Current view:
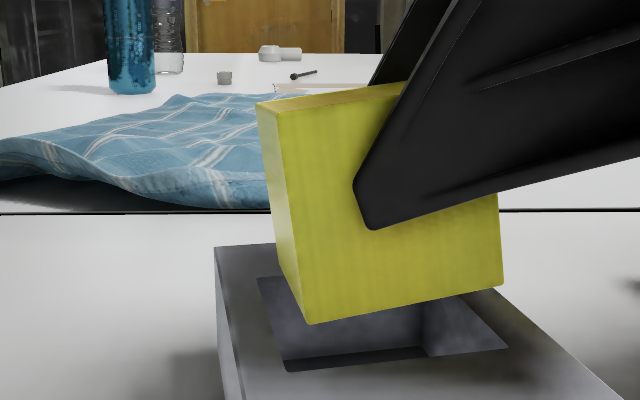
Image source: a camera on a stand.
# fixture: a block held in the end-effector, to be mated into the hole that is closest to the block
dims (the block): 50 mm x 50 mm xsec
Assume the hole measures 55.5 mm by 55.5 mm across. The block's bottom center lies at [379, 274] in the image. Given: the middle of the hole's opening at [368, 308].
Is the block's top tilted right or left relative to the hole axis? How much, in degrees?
left, 8 degrees
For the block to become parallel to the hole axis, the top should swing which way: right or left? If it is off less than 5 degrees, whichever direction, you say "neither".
right
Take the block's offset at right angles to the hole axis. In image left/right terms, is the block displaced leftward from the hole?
No
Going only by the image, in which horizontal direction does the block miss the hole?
Rightward
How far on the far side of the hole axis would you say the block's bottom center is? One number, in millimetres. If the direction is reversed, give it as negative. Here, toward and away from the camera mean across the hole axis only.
3
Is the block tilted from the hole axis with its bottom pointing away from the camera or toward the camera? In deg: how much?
toward, 3 degrees
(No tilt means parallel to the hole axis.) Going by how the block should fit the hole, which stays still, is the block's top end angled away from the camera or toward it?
The top end is angled 3 degrees away from the camera.
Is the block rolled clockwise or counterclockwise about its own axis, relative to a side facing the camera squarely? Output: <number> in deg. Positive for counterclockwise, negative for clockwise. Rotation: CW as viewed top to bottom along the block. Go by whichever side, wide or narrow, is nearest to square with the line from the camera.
14
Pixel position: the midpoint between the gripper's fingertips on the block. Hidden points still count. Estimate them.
[347, 186]
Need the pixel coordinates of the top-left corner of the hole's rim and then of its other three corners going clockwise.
[255, 277], [425, 264], [510, 347], [286, 372]
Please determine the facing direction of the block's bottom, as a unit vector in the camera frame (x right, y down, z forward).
[0.13, 0.97, 0.22]
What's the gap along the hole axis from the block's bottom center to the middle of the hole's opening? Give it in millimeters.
9 mm
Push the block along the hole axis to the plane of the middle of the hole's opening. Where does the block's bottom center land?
[378, 304]
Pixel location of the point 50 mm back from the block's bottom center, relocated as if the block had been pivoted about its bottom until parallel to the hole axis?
[386, 92]
